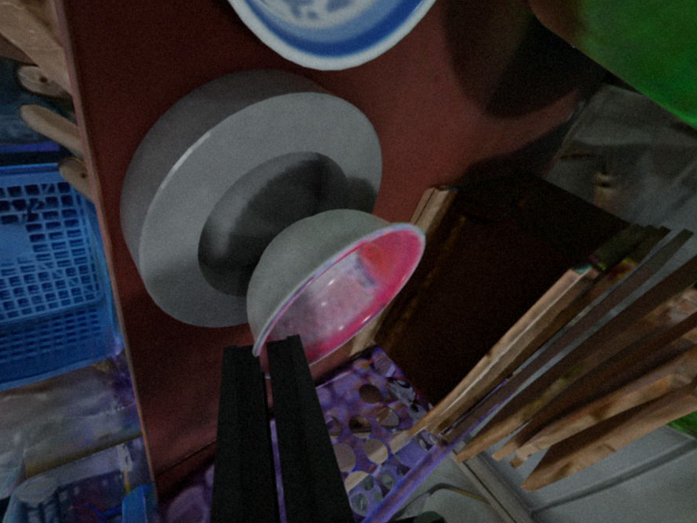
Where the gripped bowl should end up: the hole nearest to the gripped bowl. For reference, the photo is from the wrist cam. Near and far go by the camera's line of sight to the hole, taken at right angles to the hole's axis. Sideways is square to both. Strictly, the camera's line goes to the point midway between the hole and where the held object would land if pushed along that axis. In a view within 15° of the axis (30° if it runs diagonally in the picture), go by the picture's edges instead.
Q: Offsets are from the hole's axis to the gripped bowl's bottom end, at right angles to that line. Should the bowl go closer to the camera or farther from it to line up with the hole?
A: Closer
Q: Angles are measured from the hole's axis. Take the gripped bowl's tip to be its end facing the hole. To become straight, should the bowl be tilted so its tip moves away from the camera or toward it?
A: It should be tilted so its tip moves away from the camera.
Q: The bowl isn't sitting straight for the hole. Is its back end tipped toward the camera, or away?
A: Away
